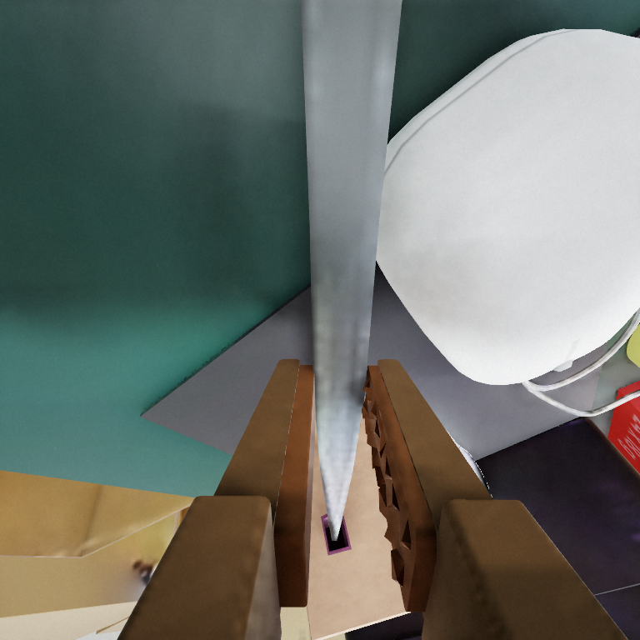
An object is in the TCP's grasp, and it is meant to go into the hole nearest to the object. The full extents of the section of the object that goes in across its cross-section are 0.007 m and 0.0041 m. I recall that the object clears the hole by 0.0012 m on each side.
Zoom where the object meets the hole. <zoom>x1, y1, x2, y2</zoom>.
<zoom>290, 470, 390, 570</zoom>
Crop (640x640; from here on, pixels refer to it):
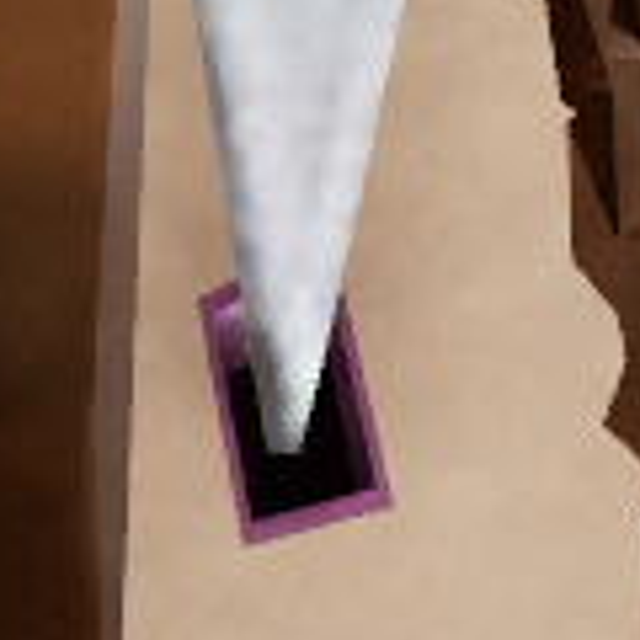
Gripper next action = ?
Swing the object's tail end 11 deg down in the image, pivoting on its leading end. Roll it 13 deg counterclockwise, as seen from its tail end. Then slide it straight in.
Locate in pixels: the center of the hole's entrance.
[291, 394]
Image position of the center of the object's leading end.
[281, 373]
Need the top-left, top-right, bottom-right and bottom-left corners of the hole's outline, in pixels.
[210, 306], [328, 275], [377, 488], [251, 522]
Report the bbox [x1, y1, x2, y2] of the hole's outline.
[210, 275, 377, 522]
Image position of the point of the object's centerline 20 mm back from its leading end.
[287, 174]
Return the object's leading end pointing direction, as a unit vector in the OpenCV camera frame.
[0.01, 0.83, 0.56]
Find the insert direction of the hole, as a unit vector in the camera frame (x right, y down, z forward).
[0.04, 0.71, 0.70]
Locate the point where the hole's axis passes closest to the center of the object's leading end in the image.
[291, 386]
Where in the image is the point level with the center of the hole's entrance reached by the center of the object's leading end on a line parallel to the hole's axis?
[281, 381]
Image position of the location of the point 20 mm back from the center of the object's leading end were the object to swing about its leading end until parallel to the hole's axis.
[279, 266]
